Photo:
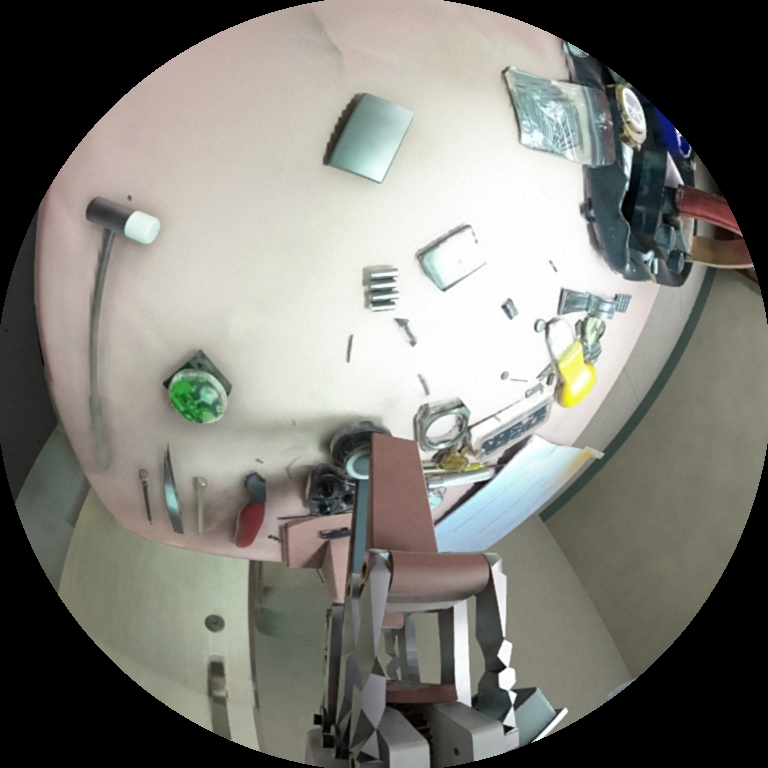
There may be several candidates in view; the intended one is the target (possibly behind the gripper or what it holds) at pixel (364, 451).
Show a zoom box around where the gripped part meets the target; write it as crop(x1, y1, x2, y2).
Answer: crop(290, 380, 420, 510)
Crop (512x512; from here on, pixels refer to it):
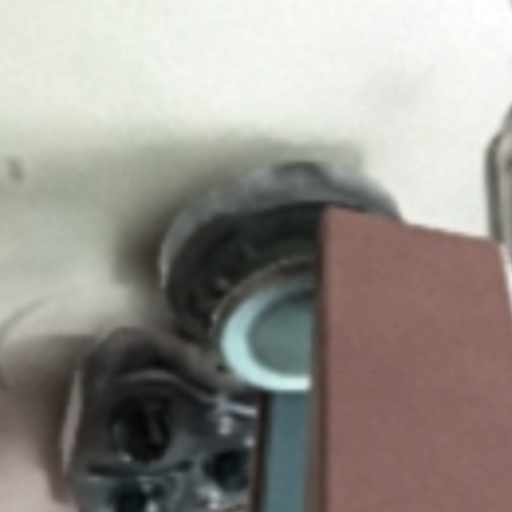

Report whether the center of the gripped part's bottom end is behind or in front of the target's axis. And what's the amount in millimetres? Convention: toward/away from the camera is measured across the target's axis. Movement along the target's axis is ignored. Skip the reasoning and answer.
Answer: In front, 4.2 mm

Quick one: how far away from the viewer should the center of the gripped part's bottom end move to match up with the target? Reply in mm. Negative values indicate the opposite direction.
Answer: 4.2
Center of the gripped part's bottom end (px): (308, 317)
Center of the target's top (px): (293, 282)
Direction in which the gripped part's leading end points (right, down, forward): [-0.24, -0.55, 0.80]
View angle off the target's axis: 51°

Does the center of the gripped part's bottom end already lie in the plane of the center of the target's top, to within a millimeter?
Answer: No
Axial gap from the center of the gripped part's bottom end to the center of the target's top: 9.4 mm
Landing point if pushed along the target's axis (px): (291, 261)
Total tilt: 2°
